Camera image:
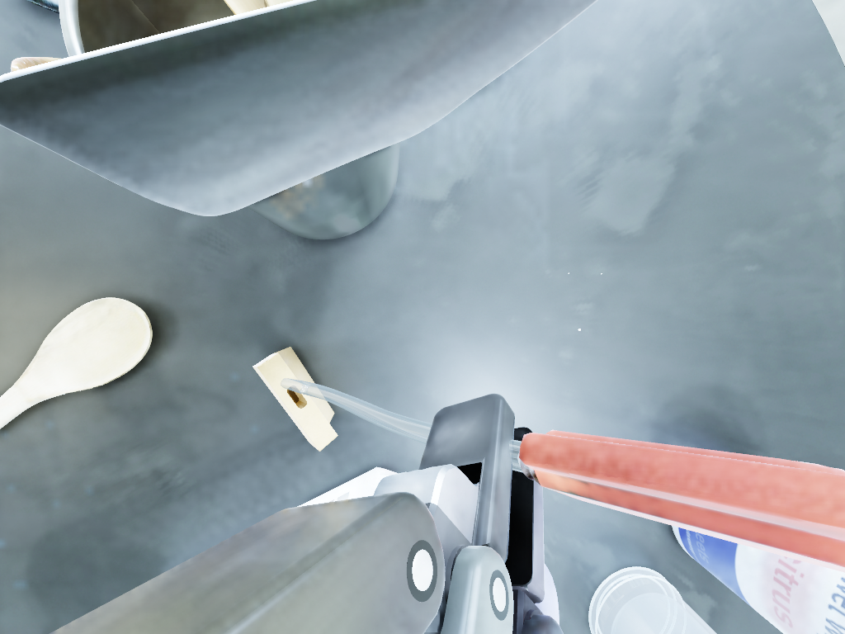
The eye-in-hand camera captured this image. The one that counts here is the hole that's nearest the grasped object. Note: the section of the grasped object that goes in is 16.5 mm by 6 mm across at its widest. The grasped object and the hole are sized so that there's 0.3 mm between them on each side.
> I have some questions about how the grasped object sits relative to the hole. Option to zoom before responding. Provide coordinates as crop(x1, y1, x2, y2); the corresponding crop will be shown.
crop(250, 330, 350, 430)
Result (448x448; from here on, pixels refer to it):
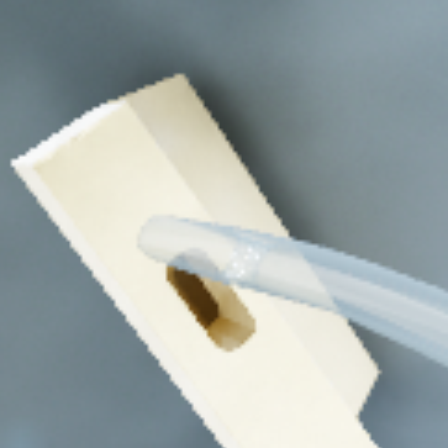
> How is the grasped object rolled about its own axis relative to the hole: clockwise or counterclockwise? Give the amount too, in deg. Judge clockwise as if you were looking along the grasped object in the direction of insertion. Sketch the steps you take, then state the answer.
Across its leading end, its midline runs from (182, 267) to (198, 230)
Matched to the hole, that would run from (174, 261) to (207, 236)
So it's rolled about 33° counterclockwise
Answer: 33° counterclockwise
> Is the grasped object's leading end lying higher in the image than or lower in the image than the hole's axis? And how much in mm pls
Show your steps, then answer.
Leading end at (190, 248), hole at (211, 299)
Gap along the axis ≈ 20.2 mm
Pushed straight in, it lands at (165, 241)
Its miss has a component of 60.0 px up in the image
Scale that way ≈ 6.86 px/mm
Offset = 60.0 / 6.86 = 8.7 mm
Answer: 8.7 mm higher
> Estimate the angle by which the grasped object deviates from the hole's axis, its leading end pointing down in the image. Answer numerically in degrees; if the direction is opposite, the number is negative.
-1
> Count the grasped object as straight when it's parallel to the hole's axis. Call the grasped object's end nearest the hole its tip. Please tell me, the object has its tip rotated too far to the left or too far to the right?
Too far to the left.
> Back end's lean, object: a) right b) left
a
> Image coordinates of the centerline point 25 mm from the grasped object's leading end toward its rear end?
(257, 263)
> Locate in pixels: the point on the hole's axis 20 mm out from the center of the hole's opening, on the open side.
(240, 311)
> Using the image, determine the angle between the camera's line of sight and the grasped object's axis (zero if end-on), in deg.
19
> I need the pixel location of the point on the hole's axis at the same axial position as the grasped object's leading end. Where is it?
(240, 311)
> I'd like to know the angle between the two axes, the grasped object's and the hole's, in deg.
8
